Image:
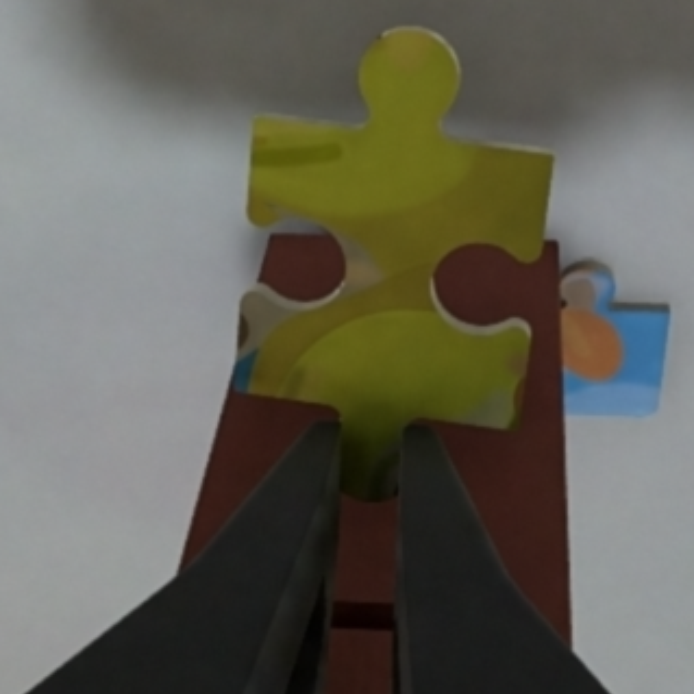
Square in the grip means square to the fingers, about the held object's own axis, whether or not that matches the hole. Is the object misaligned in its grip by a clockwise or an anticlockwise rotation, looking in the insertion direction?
Clockwise
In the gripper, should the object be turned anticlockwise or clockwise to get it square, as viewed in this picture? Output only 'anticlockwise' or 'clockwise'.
anticlockwise
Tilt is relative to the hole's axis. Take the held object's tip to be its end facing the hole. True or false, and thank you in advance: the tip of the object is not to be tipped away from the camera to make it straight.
False
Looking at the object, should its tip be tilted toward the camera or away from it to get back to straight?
away
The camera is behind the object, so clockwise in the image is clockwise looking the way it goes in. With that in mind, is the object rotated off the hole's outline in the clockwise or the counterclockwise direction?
It's rotated off in the clockwise direction.
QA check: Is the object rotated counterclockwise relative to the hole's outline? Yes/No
No
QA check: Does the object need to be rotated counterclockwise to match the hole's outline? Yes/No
Yes
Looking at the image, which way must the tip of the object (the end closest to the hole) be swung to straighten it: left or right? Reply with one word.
right
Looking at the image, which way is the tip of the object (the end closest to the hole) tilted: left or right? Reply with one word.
left
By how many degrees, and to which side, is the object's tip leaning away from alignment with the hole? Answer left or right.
11 degrees, left
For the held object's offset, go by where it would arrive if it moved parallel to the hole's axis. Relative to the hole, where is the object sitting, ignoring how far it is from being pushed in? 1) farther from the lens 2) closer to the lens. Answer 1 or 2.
2
